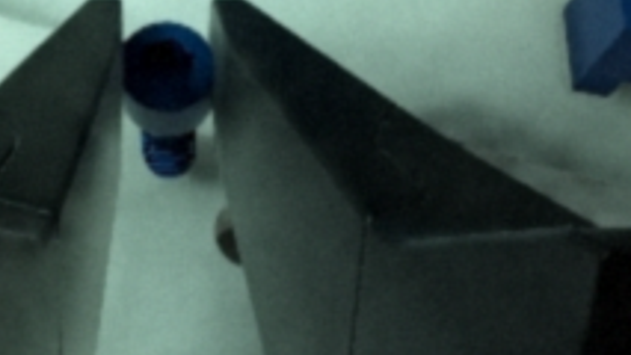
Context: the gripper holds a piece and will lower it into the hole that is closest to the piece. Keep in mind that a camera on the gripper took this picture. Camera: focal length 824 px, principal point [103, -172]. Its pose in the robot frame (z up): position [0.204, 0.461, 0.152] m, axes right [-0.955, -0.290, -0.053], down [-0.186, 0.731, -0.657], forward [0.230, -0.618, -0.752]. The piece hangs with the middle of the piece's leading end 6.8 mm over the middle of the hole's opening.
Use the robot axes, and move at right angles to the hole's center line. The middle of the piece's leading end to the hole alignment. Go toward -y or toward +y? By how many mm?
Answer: +y, 6.0 mm
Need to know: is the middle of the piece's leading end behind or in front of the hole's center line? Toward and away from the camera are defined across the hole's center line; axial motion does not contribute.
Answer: behind
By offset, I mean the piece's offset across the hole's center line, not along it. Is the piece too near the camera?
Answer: No
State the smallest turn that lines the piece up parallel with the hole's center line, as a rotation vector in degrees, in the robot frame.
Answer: [-2, -1, 0]
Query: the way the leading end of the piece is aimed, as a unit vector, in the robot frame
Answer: [-0.02, 0.03, -1.00]
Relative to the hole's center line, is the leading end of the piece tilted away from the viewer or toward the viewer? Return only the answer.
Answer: toward
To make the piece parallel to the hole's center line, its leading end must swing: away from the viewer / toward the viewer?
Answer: away
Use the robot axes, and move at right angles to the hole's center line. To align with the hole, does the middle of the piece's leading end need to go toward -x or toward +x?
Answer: -x
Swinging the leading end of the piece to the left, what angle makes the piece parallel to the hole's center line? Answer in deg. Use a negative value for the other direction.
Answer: 1
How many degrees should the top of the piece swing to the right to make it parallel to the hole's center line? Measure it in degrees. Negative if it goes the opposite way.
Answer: 1
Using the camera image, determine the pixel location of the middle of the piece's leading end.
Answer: [168, 151]
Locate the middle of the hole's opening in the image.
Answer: [246, 232]
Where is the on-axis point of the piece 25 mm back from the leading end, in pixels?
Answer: [166, 74]
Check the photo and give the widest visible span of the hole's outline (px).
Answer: 67 px
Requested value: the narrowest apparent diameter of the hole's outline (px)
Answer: 59 px
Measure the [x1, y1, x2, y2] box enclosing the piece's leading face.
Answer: [142, 125, 195, 178]
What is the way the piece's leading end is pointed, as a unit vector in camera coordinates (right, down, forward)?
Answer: [0.07, 0.68, 0.73]
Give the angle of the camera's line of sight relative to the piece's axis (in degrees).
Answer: 22°
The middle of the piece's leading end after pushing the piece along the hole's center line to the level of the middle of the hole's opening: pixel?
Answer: [168, 167]
